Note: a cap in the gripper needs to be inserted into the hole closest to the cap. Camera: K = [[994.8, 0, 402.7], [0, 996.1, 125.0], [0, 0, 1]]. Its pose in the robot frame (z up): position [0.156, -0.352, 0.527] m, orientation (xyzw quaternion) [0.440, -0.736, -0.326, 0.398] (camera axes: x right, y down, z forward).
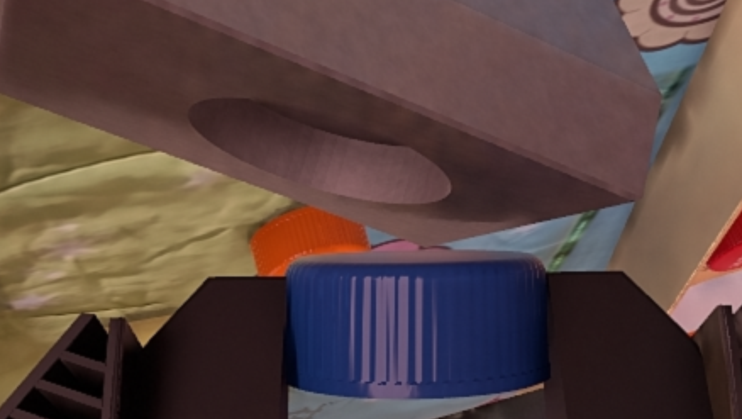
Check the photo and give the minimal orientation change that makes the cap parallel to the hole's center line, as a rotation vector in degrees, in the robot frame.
[-10, 16, -10]

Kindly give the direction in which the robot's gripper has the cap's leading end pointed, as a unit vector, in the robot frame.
[0.32, -0.37, -0.87]

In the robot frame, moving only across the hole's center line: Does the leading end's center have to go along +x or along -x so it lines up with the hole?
+x

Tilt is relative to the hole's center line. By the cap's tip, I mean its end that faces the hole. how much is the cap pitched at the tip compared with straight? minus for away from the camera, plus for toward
+14°

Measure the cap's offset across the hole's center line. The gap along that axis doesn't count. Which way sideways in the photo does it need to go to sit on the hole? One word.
left

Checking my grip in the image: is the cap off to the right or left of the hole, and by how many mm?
Right, 15 mm
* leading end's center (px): (414, 255)
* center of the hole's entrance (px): (319, 155)
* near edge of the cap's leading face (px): (431, 262)
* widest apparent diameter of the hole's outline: 274 px
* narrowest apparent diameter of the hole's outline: 74 px
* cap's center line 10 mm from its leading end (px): (416, 339)
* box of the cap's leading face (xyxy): [286, 249, 543, 263]
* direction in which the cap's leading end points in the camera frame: [-0.02, -1.00, 0.08]
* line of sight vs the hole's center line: 74 degrees
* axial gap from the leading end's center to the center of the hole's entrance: 9 mm
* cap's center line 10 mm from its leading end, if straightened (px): (393, 336)
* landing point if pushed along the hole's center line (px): (432, 185)
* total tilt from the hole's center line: 21 degrees
